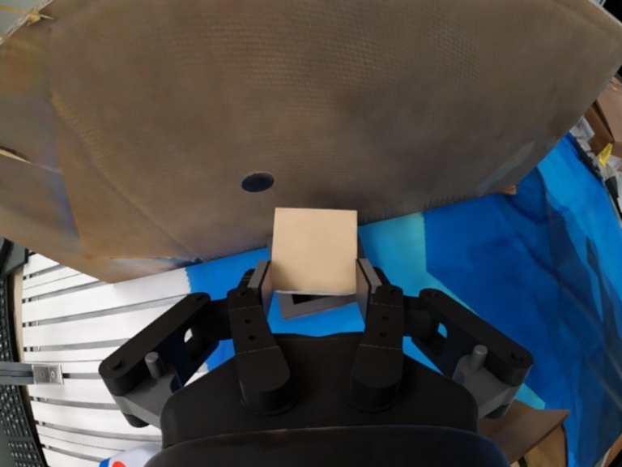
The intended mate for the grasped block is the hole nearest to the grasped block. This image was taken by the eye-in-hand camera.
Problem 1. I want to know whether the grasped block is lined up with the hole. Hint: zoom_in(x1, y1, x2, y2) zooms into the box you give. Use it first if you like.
zoom_in(260, 210, 420, 370)
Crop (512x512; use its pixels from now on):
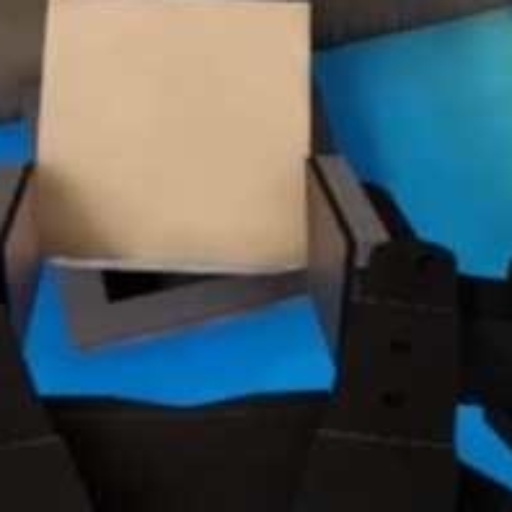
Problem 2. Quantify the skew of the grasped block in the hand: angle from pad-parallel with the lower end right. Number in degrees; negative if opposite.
1
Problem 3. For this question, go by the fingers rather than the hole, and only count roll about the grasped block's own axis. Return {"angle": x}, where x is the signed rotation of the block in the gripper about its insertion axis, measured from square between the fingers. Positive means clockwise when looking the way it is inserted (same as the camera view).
{"angle": 3}
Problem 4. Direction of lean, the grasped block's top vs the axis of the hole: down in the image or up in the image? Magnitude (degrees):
7° down
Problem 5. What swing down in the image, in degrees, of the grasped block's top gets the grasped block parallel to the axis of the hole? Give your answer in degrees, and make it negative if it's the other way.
-7
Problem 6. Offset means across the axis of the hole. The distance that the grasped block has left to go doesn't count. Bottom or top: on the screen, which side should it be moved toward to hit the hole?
top
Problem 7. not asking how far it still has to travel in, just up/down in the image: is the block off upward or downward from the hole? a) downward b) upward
a
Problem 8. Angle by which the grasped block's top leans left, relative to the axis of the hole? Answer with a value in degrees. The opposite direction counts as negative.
1
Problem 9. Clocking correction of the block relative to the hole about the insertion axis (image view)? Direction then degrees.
CCW 15 deg
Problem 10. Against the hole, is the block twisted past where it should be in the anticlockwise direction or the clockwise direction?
clockwise
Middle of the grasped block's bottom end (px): [173, 165]
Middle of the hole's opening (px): [172, 200]
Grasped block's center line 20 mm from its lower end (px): [174, 151]
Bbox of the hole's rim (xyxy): [71, 102, 277, 303]
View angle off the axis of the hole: 13°
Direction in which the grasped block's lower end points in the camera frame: [0.01, 0.25, 0.97]
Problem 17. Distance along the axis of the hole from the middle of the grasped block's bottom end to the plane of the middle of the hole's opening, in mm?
Can't tell exactly from nearly end-on: about 36 to 62 mm. A look from the side would help.
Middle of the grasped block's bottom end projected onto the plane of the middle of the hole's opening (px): [170, 213]
